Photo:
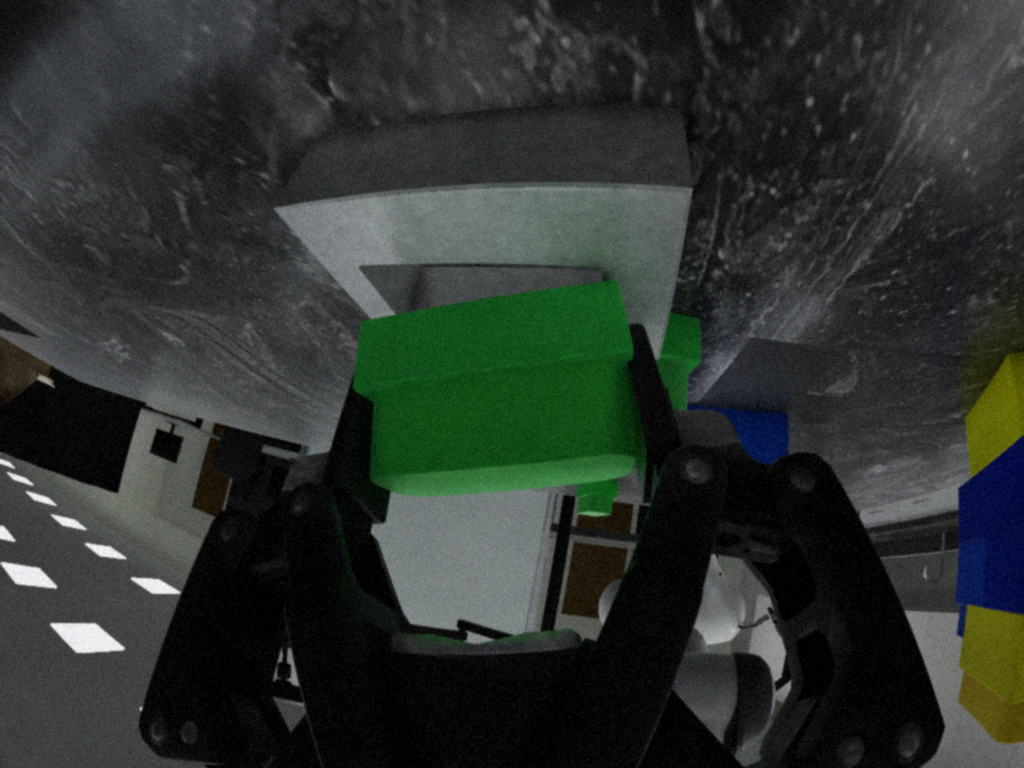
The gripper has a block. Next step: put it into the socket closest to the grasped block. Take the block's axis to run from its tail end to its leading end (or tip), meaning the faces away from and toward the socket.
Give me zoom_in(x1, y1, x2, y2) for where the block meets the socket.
zoom_in(260, 90, 820, 650)
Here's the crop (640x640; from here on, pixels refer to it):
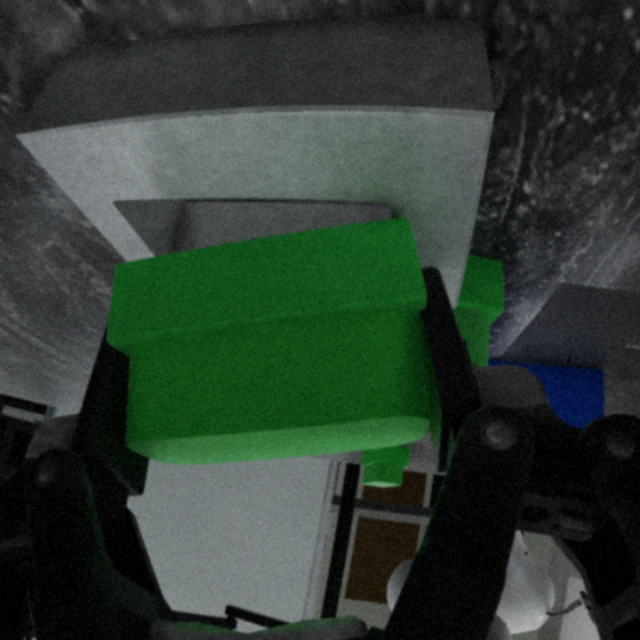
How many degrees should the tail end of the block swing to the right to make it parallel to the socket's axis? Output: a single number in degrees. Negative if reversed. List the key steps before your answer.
Leading end at (269, 276)
30 mm back along its center line: (276, 404)
If it were straight, that would be at (243, 404)
The difference has a component of 31.6 px to the right
At about 4.87 px/mm, that's 31.6 / 4.87 = 6.5 mm
Its tail end leans asin(6.5 / 30) = 13° that way, so its leading end points to the left
Final answer: -13
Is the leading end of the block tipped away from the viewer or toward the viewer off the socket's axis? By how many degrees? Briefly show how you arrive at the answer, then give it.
If it were straight, the block would be seen about 64° from end-on
It's seen about 59° from end-on
Its tail end leans 64 - 59 = 5° toward the viewer, so its leading end points away from the viewer
Final answer: 5 deg away
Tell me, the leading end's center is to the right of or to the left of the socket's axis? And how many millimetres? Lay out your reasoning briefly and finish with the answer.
Leading end at (269, 276), socket at (255, 239)
Gap along the axis ≈ 10.2 mm
Pushed straight in, it lands at (277, 238)
Its miss has a component of 21.4 px to the right
Scale that way ≈ 4.21 px/mm
Offset = 21.4 / 4.21 = 5.1 mm
Final answer: 5.1 mm right
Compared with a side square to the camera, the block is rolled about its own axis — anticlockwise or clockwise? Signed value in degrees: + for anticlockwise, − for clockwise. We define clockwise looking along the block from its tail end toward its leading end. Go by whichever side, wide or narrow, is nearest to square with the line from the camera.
11
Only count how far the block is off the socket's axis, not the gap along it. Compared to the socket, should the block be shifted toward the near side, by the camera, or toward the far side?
Toward the far side, 2.5 mm.
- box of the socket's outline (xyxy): [110, 200, 393, 280]
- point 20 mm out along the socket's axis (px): (238, 314)
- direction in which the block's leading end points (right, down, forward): [-0.06, -0.91, 0.41]
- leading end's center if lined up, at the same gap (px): (247, 276)
